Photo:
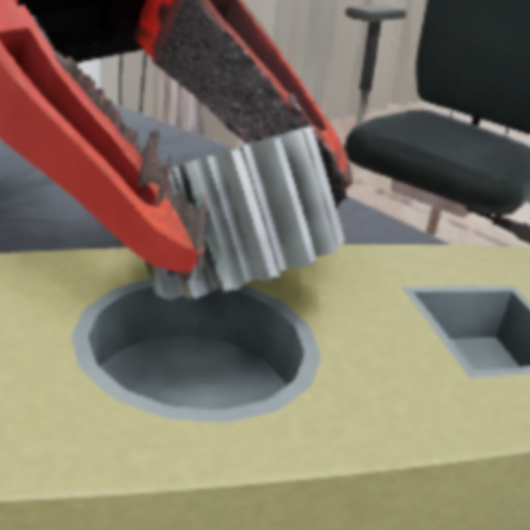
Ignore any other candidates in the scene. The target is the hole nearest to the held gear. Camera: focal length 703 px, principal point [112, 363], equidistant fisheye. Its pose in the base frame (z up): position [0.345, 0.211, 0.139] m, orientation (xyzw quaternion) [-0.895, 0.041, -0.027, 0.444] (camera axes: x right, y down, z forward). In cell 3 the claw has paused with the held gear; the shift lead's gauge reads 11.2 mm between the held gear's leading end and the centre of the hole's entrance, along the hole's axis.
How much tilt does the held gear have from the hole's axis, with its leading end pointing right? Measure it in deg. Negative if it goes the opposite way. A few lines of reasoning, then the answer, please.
Leading end at [250, 266]
20 mm back along its center line: [222, 177]
If it were straight, that would be at [260, 180]
The difference has a component of 38.2 px left
At about 4.85 px/mm, that's 38.2 / 4.85 = 7.9 mm
Its top leans asin(7.9 / 20) = 23° that way, so its leading end points right
So: 23

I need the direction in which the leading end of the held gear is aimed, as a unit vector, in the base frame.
[0.29, -0.40, -0.87]

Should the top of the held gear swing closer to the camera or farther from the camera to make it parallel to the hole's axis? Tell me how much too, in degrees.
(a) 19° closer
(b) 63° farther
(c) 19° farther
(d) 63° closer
a

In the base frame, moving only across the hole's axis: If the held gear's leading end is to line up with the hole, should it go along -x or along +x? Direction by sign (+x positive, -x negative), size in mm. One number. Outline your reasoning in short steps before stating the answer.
Move right ≈ -9.4 mm, along [0.96, -0.29, 0.00]
Move farther from the camera ≈ -13.2 mm, along [0.29, 0.96, 0.00]
x: -9.4 × 0.96 + -13.2 × 0.29 = -12.9 mm
So: -12.9

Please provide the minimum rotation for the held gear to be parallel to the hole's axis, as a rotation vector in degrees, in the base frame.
[24, 17, 0]

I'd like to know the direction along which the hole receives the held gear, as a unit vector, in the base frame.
[0.00, 0.00, -1.00]

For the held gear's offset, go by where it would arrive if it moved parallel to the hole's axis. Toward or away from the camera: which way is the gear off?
Away from the camera

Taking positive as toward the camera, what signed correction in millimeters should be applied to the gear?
+13.2 mm

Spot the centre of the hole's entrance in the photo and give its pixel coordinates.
[197, 338]

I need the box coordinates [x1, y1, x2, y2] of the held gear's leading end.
[157, 237, 344, 301]

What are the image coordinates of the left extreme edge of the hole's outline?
[91, 325]
